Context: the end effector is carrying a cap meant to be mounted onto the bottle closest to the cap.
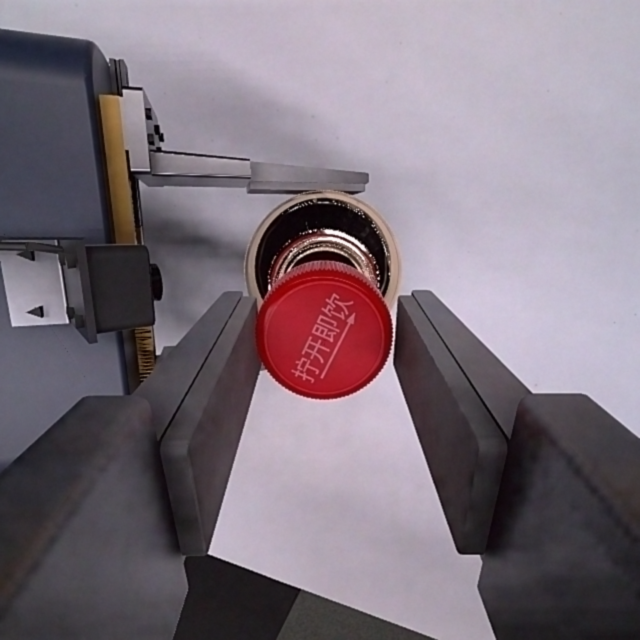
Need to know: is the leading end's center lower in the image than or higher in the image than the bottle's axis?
Lower

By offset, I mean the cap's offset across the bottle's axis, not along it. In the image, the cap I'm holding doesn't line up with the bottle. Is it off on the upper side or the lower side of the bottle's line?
lower

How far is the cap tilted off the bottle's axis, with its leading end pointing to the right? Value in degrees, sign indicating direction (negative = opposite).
0

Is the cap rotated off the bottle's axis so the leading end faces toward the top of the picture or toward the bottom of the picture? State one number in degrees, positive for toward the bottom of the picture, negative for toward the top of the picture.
-4

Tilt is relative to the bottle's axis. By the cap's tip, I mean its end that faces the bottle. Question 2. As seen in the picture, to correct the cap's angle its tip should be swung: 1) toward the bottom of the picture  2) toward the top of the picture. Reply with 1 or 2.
1

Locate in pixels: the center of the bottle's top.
x=324, y=294

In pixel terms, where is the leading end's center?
x=323, y=322

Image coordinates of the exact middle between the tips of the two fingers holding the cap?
x=327, y=330

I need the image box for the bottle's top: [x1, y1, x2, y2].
[274, 243, 375, 343]

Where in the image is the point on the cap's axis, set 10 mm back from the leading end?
x=324, y=336

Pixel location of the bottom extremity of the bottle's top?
x=324, y=343

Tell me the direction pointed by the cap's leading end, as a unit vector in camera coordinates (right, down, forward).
[0.00, -0.28, 0.96]

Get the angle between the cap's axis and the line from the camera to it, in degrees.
17°

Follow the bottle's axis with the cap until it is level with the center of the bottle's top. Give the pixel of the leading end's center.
x=323, y=318
